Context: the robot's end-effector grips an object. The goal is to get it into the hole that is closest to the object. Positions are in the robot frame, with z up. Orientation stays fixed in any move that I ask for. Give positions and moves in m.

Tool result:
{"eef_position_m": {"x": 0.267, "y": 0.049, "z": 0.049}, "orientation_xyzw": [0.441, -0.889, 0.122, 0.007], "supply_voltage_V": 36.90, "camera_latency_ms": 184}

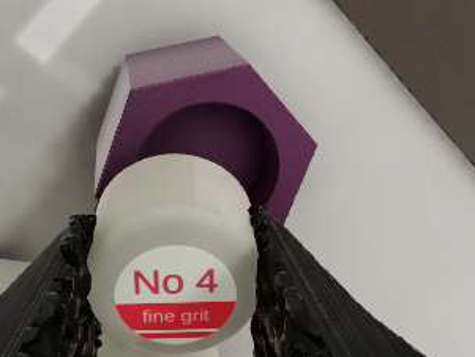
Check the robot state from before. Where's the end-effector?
{"x": 0.267, "y": 0.049, "z": 0.049}
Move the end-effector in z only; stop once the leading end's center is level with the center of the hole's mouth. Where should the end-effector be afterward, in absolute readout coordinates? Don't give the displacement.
{"x": 0.267, "y": 0.049, "z": 0.035}
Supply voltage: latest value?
36.90 V
